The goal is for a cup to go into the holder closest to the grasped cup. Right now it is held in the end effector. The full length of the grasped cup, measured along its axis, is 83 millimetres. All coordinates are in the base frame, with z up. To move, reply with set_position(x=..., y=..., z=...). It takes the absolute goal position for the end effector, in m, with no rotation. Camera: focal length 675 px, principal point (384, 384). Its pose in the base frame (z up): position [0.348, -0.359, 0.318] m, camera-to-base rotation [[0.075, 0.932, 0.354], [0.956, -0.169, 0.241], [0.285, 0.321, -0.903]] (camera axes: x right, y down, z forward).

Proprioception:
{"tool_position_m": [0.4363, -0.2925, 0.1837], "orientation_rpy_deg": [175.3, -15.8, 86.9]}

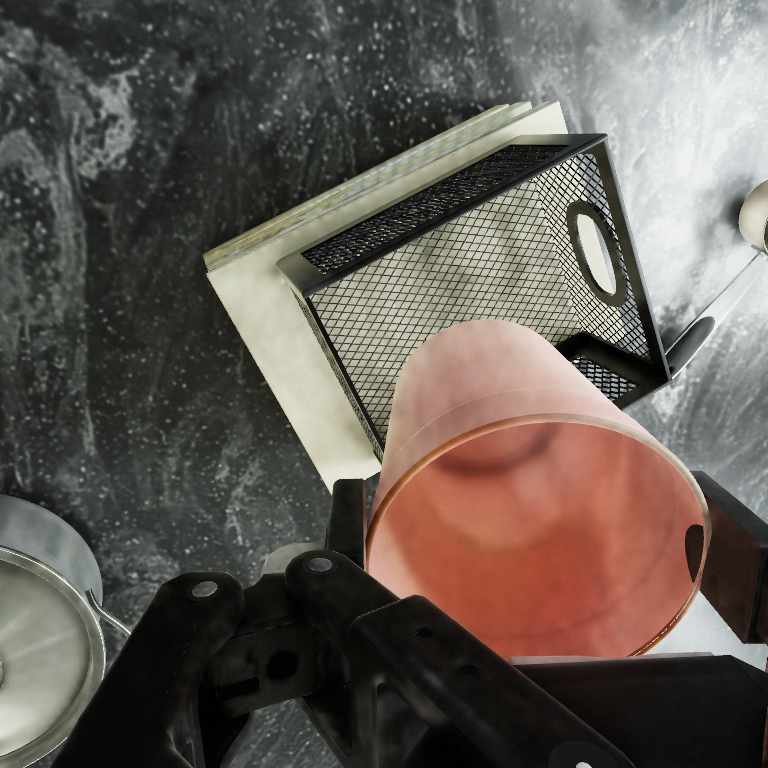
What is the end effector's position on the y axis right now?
-0.2925 m

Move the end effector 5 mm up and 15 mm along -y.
set_position(x=0.4363, y=-0.3075, z=0.1887)

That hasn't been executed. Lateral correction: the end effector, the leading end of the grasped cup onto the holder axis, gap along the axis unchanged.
set_position(x=0.4235, y=-0.2761, z=0.1837)
